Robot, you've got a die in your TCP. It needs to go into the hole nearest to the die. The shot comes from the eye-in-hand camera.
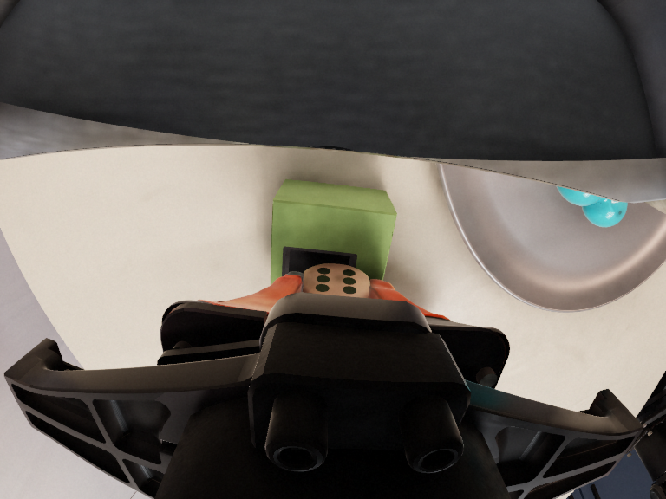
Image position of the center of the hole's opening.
(317, 282)
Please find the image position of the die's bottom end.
(334, 289)
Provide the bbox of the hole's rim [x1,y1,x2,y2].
[283, 249, 354, 312]
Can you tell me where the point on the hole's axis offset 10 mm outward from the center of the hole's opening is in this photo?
(315, 295)
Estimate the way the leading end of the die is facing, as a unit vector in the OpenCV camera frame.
[0.02, -0.46, 0.89]
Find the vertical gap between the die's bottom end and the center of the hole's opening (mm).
0.4
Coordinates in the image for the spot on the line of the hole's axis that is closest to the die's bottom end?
(316, 283)
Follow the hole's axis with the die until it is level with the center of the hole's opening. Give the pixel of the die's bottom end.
(334, 289)
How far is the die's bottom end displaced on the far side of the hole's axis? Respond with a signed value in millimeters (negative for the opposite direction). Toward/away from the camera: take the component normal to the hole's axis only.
+3.1
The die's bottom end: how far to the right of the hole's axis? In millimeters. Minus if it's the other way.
+8.0
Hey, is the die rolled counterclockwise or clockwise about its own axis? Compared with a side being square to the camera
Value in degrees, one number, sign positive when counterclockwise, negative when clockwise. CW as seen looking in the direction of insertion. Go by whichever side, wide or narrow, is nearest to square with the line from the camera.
-2.7
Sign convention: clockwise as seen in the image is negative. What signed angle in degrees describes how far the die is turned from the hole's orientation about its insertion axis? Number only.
2.1
